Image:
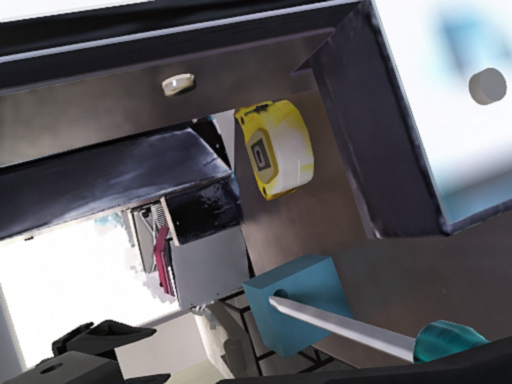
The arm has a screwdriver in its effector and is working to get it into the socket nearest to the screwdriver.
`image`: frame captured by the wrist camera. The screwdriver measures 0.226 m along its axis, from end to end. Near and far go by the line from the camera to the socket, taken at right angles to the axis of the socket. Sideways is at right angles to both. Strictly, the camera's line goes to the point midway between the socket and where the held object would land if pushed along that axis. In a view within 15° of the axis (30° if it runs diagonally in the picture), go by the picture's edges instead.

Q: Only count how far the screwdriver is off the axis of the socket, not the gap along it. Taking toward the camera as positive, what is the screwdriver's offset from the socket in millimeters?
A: 6.9 mm

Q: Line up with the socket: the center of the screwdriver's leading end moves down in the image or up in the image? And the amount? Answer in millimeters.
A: up, 3.9 mm

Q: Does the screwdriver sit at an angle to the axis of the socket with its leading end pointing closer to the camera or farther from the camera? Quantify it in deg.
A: closer, 1°

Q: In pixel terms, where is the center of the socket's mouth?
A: (280, 297)

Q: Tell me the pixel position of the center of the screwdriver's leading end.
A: (270, 300)

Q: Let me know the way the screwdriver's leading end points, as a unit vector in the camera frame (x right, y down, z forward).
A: [-0.34, 0.09, 0.94]

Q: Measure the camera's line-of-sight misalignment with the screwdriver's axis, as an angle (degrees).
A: 23°

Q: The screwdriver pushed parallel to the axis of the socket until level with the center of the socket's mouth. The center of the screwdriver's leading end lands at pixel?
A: (268, 300)
